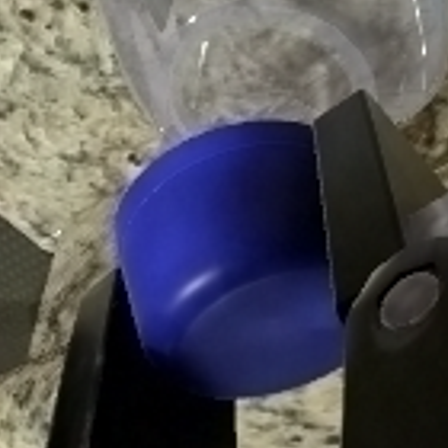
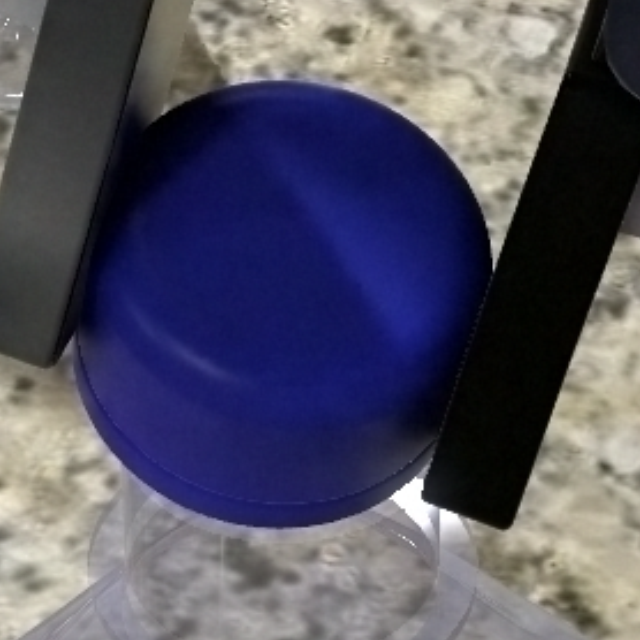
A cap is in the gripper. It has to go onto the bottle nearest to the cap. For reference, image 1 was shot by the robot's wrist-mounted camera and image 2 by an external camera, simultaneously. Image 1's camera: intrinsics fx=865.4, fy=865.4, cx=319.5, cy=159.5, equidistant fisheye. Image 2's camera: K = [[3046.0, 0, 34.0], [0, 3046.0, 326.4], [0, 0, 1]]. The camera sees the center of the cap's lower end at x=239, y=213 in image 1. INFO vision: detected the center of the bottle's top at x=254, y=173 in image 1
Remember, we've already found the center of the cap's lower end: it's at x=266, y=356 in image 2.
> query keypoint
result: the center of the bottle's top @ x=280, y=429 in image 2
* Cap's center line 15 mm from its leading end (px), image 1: x=275, y=312
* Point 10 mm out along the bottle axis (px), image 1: x=249, y=231
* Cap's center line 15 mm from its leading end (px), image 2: x=293, y=253
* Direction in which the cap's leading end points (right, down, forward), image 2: [-0.07, 0.52, 0.85]
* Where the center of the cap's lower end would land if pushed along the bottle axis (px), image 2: x=266, y=420
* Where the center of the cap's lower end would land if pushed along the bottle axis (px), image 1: x=242, y=174

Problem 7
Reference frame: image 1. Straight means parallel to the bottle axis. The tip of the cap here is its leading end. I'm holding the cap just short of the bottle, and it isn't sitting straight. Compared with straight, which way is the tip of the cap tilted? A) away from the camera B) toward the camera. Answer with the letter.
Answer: B

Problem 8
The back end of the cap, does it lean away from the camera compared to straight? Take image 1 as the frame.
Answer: Yes

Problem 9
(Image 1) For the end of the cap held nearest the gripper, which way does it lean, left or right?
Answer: right

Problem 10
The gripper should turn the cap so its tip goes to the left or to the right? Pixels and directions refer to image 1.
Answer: So the tip goes to the right.

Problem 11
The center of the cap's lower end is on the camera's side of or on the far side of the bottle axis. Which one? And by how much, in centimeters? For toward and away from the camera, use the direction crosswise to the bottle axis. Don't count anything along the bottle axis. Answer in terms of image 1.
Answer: 0.0 cm

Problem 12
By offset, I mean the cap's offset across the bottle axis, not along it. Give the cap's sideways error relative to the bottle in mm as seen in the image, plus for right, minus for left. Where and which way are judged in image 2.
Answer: -1 mm
